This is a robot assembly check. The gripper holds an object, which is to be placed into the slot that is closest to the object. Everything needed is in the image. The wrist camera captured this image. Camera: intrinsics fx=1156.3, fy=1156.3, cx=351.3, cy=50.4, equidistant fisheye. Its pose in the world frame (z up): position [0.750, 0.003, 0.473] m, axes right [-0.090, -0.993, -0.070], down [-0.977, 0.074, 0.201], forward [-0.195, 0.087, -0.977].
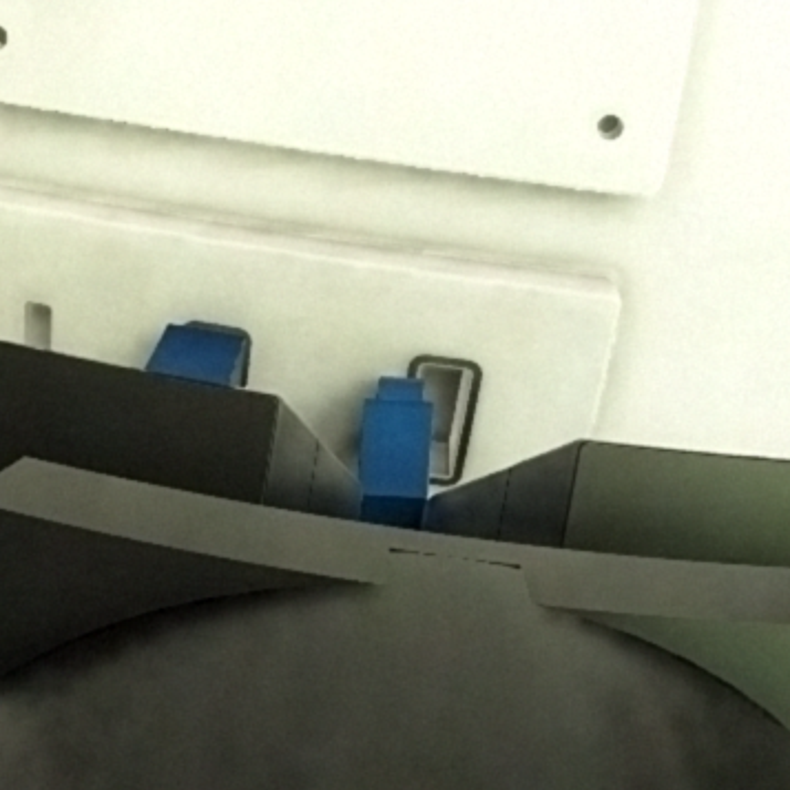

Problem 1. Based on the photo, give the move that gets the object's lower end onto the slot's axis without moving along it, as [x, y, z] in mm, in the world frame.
[-0.9, -5.4, 0.0]

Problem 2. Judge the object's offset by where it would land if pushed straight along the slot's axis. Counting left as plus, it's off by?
5.5 mm

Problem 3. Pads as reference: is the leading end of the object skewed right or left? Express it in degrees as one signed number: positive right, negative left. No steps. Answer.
-1

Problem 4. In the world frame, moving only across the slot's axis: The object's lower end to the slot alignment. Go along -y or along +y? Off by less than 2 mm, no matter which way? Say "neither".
-y

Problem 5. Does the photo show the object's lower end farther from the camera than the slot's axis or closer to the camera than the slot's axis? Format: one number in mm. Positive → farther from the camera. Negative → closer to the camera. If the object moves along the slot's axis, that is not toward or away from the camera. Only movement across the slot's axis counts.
-0.4

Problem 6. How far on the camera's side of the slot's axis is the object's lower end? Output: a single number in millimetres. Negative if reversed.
0.4

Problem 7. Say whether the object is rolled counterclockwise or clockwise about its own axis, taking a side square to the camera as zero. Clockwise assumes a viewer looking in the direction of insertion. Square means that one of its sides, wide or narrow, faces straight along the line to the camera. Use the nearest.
counterclockwise

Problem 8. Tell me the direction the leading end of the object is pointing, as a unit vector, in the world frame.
[0.00, -0.02, -1.00]

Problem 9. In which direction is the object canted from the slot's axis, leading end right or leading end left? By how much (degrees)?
right, 1°

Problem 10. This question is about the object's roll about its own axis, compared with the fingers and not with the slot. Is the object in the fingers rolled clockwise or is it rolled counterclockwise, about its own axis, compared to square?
counterclockwise

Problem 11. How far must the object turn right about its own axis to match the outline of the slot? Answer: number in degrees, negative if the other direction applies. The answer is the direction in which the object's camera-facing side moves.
6

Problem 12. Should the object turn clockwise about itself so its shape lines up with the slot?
yes
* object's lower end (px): (399, 428)
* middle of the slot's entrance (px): (435, 422)
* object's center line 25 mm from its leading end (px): (390, 521)
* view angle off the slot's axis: 30°
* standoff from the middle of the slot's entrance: 2.9 mm
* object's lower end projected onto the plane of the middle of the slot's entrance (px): (400, 419)
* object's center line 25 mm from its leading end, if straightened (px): (393, 520)
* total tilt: 1°
